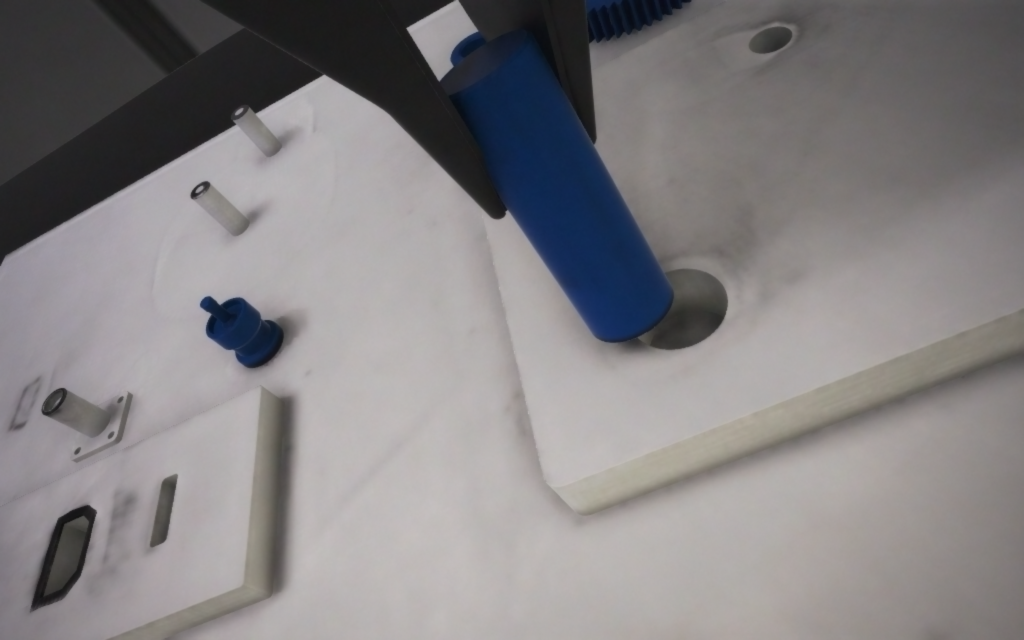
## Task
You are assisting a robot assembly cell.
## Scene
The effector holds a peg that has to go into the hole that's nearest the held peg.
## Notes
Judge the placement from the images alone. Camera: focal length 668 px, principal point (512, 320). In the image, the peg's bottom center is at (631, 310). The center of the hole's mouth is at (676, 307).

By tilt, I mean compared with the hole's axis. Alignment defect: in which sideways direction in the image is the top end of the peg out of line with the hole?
Left
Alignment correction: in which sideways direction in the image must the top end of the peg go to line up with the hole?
Right
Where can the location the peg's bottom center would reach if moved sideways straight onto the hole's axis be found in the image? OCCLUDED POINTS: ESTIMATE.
(670, 293)
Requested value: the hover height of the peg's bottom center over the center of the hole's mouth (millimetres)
4.1 mm
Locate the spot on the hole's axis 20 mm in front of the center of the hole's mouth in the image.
(646, 233)
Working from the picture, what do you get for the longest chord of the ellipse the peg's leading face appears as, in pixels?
92 px
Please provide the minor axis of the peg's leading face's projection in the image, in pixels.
56 px
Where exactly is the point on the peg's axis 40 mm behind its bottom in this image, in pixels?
(513, 119)
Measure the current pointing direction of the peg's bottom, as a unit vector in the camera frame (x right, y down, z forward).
[0.51, 0.67, 0.53]
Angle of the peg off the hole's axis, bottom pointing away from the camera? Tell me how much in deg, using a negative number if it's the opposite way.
-13
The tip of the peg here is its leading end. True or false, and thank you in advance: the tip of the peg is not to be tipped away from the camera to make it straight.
False
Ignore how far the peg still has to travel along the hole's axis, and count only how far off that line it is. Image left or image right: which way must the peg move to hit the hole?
Image right
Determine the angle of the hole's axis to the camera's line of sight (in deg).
38°
